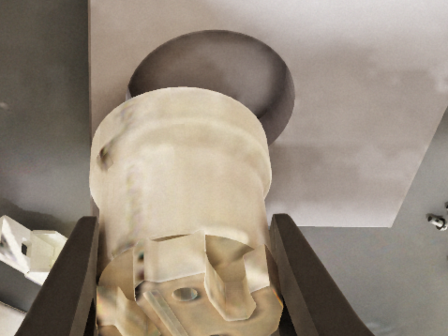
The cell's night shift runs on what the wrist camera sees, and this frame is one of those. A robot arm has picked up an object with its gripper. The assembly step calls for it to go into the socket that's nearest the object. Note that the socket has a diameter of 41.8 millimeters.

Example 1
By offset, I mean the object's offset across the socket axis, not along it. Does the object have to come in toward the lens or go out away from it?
in

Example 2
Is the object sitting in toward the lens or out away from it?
out

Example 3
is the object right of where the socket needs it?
no

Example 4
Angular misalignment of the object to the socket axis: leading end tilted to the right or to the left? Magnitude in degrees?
right, 1°

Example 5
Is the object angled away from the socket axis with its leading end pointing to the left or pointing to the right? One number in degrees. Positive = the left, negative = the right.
-1

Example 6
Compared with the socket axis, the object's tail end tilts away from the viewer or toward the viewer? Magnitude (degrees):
away, 4°

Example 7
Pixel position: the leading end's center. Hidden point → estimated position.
(180, 151)

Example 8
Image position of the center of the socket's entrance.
(211, 105)

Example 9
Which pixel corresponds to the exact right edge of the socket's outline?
(296, 97)

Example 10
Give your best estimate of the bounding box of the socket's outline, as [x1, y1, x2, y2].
[125, 29, 294, 168]

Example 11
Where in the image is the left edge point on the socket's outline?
(124, 113)

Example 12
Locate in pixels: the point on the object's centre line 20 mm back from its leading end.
(183, 219)

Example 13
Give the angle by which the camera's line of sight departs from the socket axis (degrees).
38°

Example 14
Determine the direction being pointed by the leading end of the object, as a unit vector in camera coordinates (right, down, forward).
[-0.11, -0.72, 0.69]

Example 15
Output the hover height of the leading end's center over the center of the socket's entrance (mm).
10.8 mm

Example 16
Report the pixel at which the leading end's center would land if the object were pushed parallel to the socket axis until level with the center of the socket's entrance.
(178, 123)

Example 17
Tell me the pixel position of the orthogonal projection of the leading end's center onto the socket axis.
(215, 133)

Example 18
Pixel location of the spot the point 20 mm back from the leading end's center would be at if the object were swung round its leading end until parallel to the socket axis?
(184, 215)
